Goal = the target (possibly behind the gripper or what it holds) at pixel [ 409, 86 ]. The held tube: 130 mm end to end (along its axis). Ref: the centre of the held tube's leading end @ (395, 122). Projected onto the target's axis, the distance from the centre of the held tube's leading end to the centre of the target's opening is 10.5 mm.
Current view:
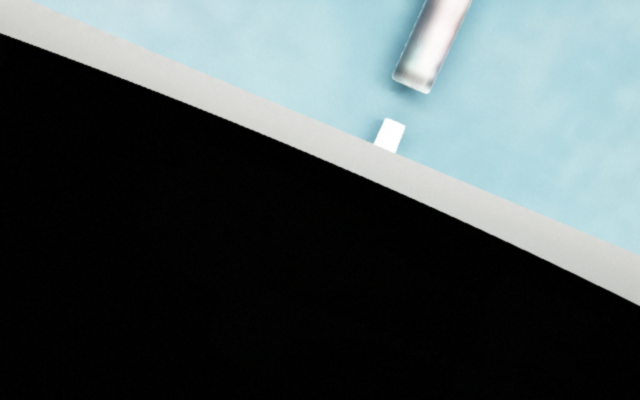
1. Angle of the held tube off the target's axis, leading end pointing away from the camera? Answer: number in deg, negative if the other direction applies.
+8

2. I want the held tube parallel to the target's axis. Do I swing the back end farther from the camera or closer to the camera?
Farther

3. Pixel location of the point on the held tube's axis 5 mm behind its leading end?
(388, 138)

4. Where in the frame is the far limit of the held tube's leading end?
(395, 122)

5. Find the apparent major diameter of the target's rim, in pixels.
34

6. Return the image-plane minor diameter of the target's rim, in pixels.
1

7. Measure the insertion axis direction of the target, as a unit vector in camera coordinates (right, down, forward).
[0.39, -0.89, -0.24]

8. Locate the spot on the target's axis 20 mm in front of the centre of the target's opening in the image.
(378, 153)

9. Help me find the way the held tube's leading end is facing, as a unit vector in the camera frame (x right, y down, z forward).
[0.38, -0.92, -0.09]

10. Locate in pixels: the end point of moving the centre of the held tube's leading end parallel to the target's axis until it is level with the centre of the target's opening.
(411, 87)
